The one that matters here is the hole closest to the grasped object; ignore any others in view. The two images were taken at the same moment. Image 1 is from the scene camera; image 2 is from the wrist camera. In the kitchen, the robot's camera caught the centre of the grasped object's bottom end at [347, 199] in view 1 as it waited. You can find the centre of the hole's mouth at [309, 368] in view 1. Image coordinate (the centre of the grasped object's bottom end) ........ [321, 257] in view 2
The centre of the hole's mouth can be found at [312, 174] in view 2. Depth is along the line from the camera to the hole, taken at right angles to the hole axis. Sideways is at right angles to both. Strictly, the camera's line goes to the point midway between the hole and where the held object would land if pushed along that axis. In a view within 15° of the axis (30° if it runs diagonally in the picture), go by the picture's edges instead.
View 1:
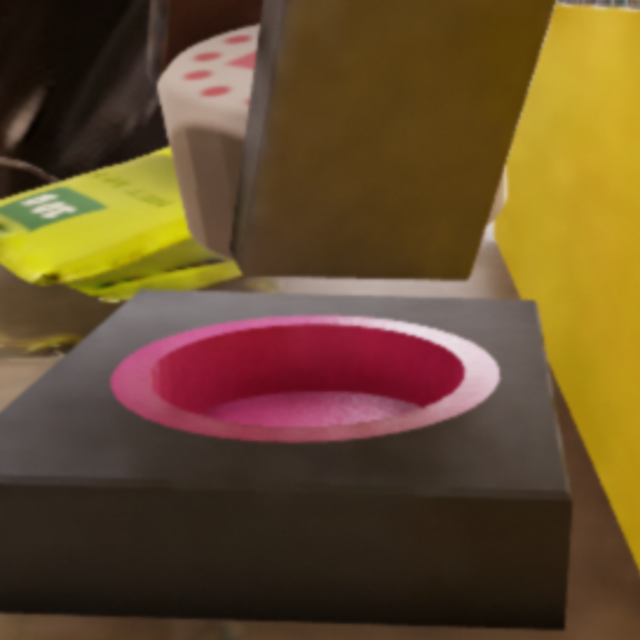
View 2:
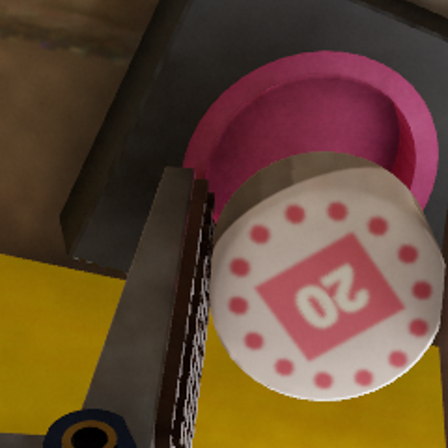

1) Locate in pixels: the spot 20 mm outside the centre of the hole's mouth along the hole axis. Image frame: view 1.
[305, 197]
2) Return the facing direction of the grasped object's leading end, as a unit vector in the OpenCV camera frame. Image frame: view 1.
[0.05, 0.84, 0.54]
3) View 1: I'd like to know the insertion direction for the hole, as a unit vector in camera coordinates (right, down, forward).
[-0.02, 0.94, 0.33]
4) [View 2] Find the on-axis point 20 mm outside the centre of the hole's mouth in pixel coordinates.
[344, 234]
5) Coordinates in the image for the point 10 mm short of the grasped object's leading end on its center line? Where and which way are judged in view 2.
[326, 282]
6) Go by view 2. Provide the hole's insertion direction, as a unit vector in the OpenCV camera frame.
[-0.26, -0.52, 0.82]
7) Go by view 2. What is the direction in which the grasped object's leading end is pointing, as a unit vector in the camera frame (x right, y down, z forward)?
[-0.09, -0.38, 0.92]
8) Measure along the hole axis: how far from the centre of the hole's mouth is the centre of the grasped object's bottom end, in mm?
20.2 mm
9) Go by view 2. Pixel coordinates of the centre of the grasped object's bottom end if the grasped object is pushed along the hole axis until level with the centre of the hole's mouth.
[290, 195]
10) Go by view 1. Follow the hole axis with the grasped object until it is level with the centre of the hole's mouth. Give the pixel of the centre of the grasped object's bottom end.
[349, 374]
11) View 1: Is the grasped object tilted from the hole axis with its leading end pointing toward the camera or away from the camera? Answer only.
Away
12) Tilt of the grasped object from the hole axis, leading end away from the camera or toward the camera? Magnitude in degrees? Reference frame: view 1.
13° away
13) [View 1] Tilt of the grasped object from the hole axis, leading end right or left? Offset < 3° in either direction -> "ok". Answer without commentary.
Right
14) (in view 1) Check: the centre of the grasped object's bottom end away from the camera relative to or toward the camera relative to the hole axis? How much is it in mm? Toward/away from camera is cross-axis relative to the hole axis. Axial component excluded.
2.3 mm toward
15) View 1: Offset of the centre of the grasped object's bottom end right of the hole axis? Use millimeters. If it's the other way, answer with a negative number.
4.6
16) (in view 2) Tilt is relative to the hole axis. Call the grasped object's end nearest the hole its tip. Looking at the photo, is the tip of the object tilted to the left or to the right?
To the right.
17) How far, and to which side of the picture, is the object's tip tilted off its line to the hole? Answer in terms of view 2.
5° to the right
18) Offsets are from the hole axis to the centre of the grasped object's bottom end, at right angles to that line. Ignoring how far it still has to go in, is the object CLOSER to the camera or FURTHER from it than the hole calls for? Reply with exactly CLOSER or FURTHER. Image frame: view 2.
FURTHER
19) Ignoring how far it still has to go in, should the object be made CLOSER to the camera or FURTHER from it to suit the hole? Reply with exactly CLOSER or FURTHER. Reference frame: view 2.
CLOSER
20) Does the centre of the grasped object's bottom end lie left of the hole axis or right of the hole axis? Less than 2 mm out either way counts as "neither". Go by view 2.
Left
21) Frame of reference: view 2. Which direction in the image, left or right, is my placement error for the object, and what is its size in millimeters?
Left, 4.8 mm
